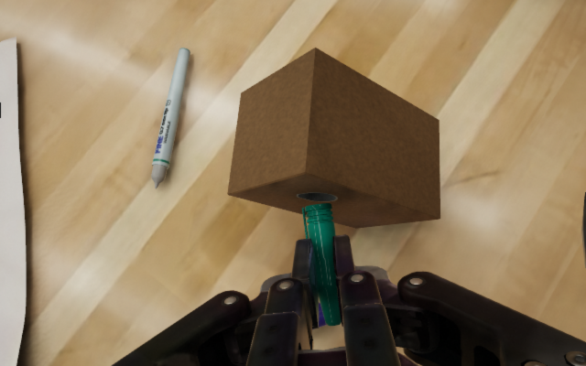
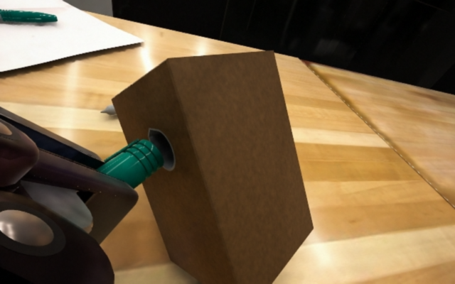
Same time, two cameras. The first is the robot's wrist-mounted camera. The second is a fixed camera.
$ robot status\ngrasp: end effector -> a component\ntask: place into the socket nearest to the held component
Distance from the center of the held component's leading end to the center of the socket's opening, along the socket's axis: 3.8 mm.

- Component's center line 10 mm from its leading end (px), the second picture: [128, 168]
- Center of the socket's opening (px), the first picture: [316, 197]
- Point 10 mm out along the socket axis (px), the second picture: [135, 157]
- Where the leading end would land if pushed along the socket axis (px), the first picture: [316, 197]
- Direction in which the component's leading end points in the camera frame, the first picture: [-0.14, -0.98, 0.14]
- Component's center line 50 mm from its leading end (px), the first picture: [333, 320]
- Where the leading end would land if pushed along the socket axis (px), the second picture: [160, 147]
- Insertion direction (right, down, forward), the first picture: [0.09, -0.96, 0.28]
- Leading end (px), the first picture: [316, 205]
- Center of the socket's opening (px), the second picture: [160, 148]
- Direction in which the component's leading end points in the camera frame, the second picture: [0.58, -0.55, 0.61]
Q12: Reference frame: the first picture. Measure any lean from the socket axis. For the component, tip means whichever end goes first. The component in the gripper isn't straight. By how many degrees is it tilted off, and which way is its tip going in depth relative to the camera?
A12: 9°, tip toward the camera
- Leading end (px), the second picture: [151, 151]
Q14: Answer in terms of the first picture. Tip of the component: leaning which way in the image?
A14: Left
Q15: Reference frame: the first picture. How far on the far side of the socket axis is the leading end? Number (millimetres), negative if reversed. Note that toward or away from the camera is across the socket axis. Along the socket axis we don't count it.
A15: -0.3
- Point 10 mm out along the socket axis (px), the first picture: [315, 218]
